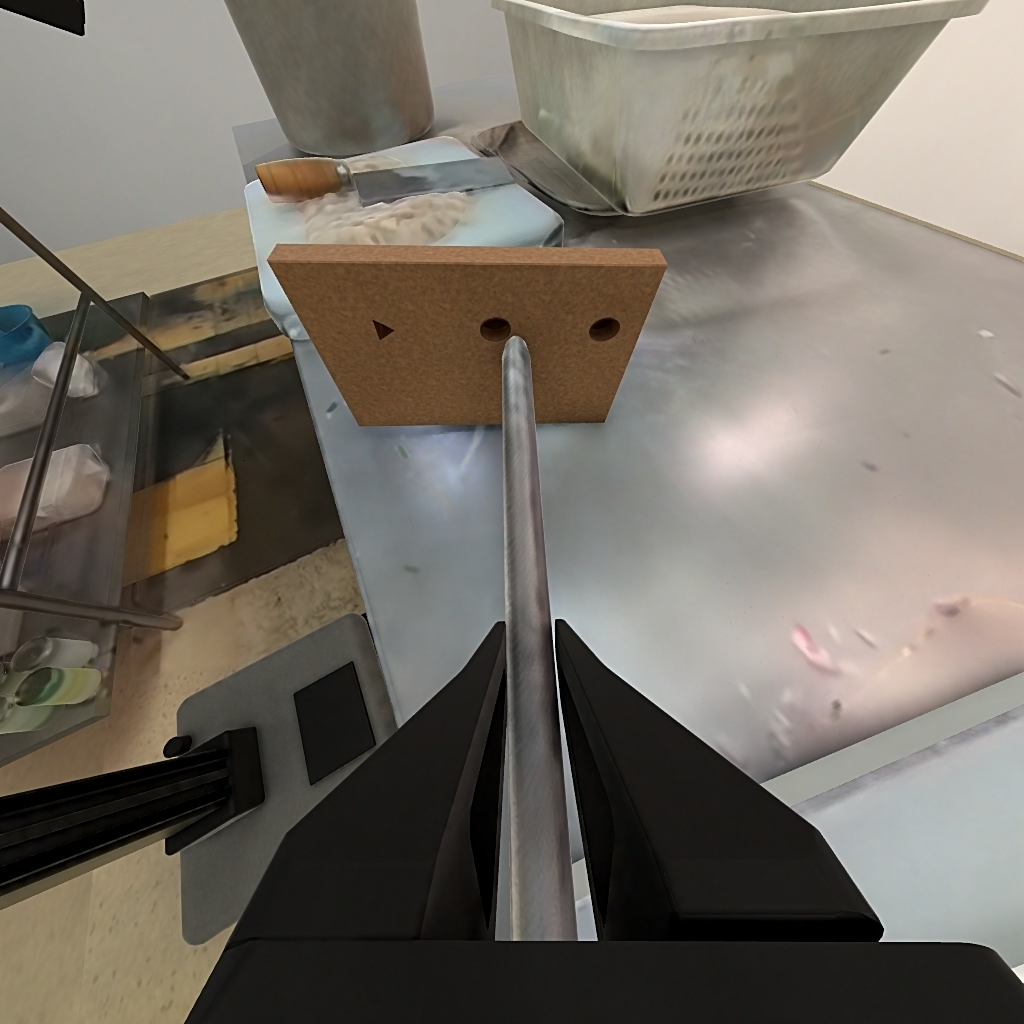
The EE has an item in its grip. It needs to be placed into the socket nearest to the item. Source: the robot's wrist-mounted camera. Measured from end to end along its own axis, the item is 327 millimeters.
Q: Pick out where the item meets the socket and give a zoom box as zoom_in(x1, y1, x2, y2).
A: zoom_in(430, 230, 610, 410)
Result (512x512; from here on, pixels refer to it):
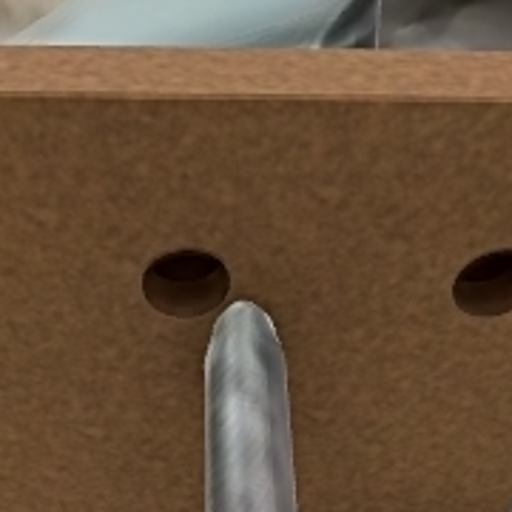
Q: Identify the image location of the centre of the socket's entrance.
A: (186, 285)
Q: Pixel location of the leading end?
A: (242, 311)
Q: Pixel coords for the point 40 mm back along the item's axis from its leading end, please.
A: (251, 475)
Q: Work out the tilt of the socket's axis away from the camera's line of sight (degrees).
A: 32 degrees
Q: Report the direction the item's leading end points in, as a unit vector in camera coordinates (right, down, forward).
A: [-0.03, -0.91, 0.40]
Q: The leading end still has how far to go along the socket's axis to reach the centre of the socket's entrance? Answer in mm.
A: 17.2 mm
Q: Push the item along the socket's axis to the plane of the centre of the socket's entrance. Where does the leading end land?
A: (237, 256)
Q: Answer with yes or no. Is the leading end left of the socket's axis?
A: No
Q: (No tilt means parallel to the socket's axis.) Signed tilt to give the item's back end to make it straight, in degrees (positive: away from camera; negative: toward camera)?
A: -4°
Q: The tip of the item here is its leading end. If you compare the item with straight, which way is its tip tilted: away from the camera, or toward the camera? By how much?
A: Toward the camera, 4 degrees
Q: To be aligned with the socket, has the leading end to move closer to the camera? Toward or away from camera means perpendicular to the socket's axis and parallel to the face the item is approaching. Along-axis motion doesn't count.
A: No
